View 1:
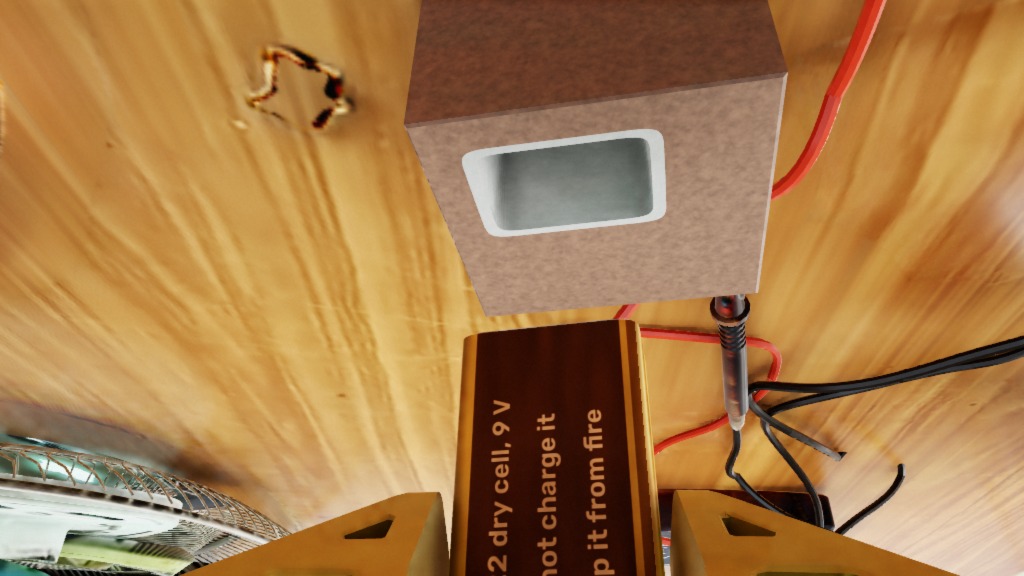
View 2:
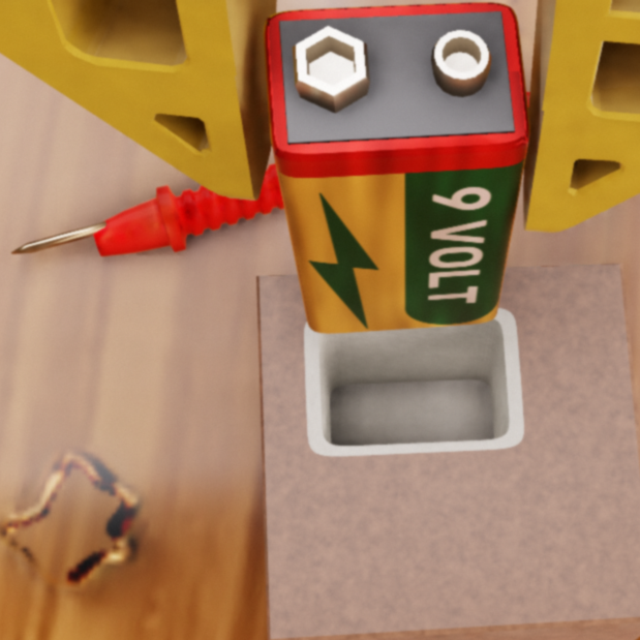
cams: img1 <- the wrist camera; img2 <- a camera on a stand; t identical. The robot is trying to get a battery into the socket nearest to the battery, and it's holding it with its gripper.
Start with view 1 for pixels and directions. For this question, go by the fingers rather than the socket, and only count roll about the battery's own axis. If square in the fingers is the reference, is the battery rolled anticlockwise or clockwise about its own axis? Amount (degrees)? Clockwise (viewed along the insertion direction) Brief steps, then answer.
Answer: Across its leading end, its midline runs from (474, 357) to (642, 342)
Square in the fingers, that would run from (472, 351) to (642, 348)
So it's rolled about 9° anticlockwise
Final answer: anticlockwise, 9 deg
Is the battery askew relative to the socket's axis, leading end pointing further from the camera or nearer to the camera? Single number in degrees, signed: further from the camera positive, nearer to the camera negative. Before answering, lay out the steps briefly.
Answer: If it were straight, the battery would be seen about 61° from end-on
It's seen about 61° from end-on
Its rear end leans 61 - 61 = 0°
Final answer: 0
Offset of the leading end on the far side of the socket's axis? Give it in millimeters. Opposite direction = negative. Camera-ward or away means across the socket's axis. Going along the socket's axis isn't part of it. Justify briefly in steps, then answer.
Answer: View 1: leading end at (556, 350), socket at (567, 187)
View 2: leading end at (399, 272), socket at (413, 380)
Let g be the gap along the axis, d the offset away from view 1's camera, and s the offset to the right in view 1
s ≈ -2.3 mm
In view 1 it looks 23.0 mm out along the axis: 0.75 g + 0.67 d + 0.01 s = 23.0
In view 2 it looks 13.7 mm out along the axis: 0.34 g - 0.94 d - 0.05 s = 13.7
Solving: g = 33.0 mm, d = -2.5 mm
Final answer: -2.5
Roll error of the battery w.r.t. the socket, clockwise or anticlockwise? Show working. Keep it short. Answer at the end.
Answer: Across its leading end, its midline runs from (474, 357) to (642, 342)
Matched to the socket, that would run from (474, 356) to (642, 343)
So it's rolled about 2° anticlockwise
Final answer: anticlockwise
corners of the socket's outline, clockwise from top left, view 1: (472, 157), (649, 134), (654, 215), (498, 232)
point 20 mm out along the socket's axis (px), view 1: (570, 283)
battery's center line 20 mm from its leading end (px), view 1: (559, 486)
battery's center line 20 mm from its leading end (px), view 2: (398, 200)
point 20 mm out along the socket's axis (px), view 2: (414, 331)
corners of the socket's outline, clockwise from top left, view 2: (317, 322), (501, 315), (511, 438), (322, 447)
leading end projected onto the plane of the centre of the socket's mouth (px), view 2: (400, 363)
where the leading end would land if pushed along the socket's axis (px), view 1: (554, 177)
